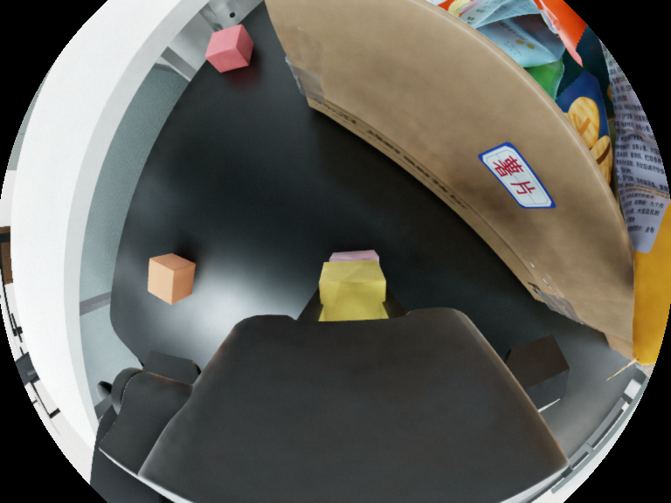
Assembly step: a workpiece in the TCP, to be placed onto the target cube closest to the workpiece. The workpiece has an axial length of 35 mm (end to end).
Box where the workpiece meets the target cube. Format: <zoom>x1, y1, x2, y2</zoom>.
<zoom>300, 240, 410, 350</zoom>
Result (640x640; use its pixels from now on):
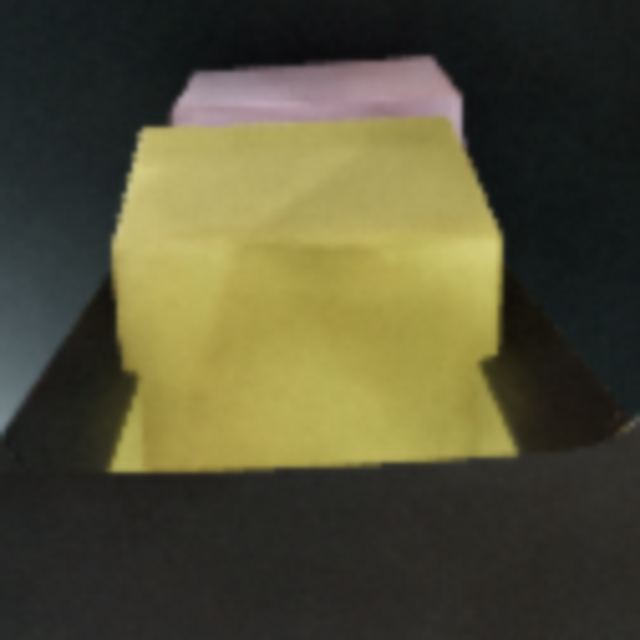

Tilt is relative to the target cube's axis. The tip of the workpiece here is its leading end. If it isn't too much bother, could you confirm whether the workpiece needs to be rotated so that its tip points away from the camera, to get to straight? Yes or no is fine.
Yes

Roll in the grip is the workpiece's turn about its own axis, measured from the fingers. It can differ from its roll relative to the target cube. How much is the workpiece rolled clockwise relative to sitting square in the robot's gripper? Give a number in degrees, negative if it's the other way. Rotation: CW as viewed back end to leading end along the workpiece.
0

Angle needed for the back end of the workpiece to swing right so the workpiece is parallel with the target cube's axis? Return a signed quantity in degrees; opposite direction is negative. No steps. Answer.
-1

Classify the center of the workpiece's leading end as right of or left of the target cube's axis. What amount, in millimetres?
Left, 2.9 mm

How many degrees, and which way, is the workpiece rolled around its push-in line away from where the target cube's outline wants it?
2° clockwise.

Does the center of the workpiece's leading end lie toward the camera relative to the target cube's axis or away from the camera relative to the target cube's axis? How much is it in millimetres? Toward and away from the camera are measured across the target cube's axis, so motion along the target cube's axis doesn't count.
Away, 0.4 mm

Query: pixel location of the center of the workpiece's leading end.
(301,259)

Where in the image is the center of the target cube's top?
(325,244)

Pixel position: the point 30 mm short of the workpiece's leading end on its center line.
(308,385)

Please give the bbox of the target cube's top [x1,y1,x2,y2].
[168, 89, 473, 388]

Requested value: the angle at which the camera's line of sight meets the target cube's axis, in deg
15°

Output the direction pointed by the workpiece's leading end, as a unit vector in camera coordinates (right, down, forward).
[0.04, -0.27, 0.96]

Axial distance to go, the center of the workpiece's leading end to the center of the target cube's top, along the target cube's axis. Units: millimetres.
Can't tell exactly from nearly end-on: about 0 to 15 mm. A look from the side would help.

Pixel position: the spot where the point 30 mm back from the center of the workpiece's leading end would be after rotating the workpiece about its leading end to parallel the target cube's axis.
(301,344)

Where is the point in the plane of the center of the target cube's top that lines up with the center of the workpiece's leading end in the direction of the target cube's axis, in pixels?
(301,248)

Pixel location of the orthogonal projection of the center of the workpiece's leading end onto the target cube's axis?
(325,255)
